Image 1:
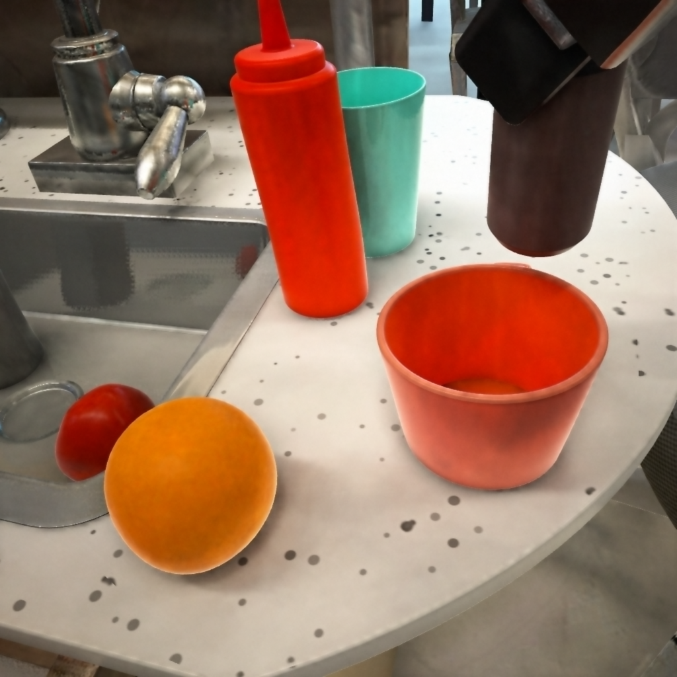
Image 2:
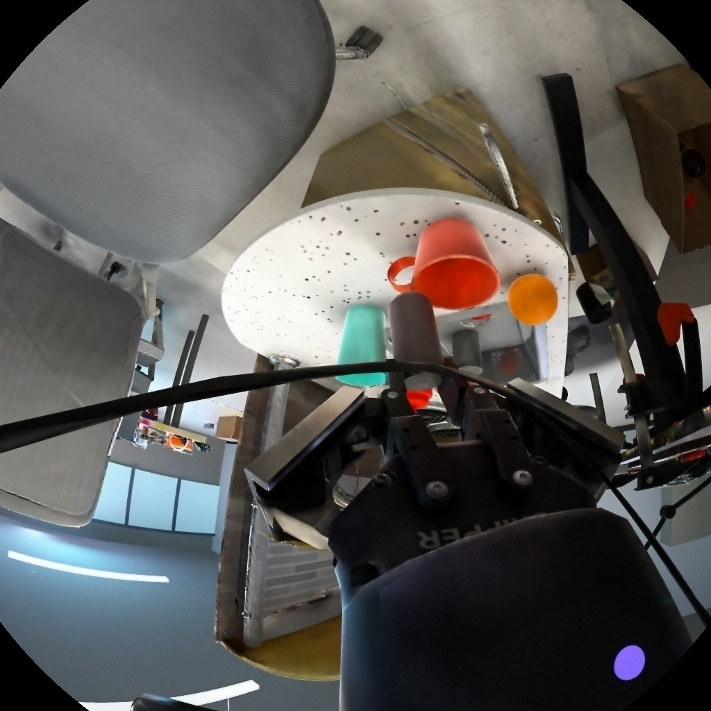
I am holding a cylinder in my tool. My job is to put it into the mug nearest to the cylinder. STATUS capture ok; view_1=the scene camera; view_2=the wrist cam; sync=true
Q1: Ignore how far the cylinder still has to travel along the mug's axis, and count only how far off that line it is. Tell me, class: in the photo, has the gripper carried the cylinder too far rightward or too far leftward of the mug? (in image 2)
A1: It has carried it too far leftward.

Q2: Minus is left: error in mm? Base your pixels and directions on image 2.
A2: -30.3 mm

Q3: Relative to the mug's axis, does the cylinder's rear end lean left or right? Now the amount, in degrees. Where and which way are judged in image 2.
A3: right, 8°

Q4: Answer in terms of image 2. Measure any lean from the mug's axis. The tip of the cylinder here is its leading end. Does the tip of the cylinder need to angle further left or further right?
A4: Further right

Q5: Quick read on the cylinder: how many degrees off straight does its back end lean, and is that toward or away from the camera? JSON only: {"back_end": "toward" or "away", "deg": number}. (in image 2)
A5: {"back_end": "toward", "deg": 4}

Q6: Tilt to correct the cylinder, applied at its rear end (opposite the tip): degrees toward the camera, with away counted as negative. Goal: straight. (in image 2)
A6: -4°
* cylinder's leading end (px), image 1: (536, 230)
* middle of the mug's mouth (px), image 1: (487, 323)
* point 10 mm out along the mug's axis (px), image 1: (489, 291)
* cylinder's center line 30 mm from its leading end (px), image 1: (550, 131)
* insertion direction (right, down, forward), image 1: [0.09, 0.77, 0.63]
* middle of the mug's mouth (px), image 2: (456, 286)
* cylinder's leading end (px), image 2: (409, 303)
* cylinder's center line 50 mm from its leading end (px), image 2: (420, 375)
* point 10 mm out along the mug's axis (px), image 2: (457, 298)
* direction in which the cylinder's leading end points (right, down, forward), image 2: [-0.03, -0.87, 0.50]
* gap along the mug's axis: 11.9 mm
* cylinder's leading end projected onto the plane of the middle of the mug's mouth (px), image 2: (409, 288)
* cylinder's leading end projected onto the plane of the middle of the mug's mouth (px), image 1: (532, 266)

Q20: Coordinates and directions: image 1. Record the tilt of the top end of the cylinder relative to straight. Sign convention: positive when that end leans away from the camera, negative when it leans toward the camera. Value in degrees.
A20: -9°

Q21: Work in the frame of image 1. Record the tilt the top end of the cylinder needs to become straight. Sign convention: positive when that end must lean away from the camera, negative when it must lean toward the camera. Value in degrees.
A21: 9°
